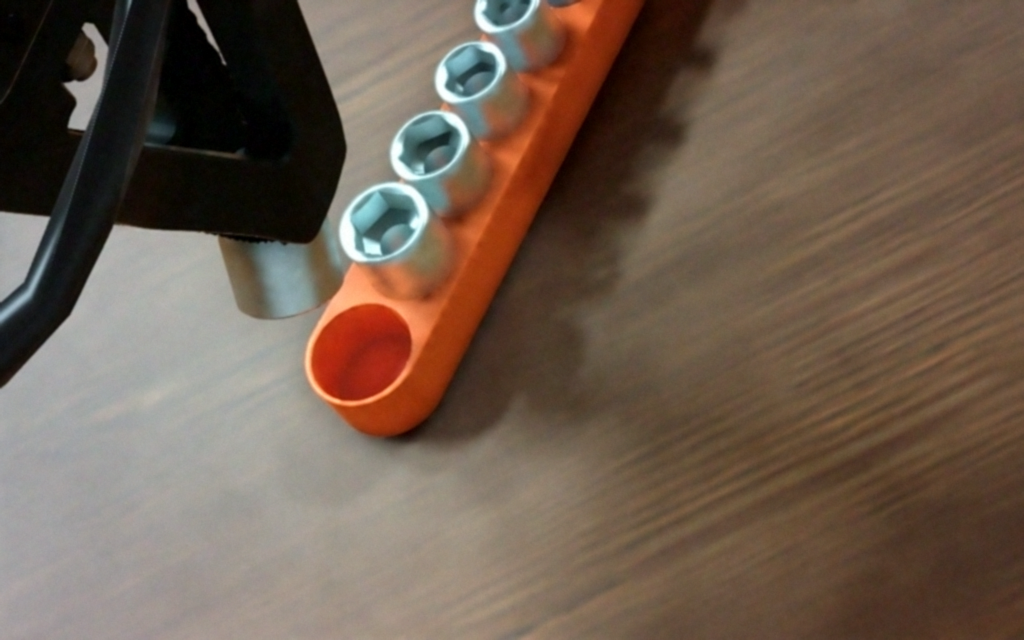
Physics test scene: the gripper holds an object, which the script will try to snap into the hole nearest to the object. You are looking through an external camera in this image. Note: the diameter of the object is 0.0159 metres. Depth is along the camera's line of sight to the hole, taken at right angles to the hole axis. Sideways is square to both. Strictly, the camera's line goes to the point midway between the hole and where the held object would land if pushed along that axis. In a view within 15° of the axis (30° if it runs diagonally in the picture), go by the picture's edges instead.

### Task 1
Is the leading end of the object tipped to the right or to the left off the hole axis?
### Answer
left
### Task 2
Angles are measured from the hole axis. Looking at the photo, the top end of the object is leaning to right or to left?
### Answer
right
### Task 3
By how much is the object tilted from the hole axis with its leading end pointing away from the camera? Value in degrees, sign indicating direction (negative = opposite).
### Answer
-23
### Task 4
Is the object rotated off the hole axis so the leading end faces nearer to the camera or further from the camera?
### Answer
nearer
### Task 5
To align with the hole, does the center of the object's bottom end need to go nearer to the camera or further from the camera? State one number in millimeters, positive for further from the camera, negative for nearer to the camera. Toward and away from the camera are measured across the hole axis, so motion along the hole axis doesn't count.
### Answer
-2.9
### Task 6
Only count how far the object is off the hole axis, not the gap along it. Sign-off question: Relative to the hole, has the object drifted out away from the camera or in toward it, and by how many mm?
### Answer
Out away from the camera, 2.9 mm
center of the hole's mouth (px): [360, 351]
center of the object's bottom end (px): [291, 293]
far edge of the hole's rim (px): [332, 319]
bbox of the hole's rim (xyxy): [311, 304, 410, 400]
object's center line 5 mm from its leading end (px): [282, 262]
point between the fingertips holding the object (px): [275, 187]
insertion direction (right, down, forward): [0.34, 0.45, 0.82]
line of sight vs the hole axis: 36°
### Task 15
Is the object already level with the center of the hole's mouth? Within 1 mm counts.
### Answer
no
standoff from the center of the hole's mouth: 17.7 mm
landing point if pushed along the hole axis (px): [340, 348]
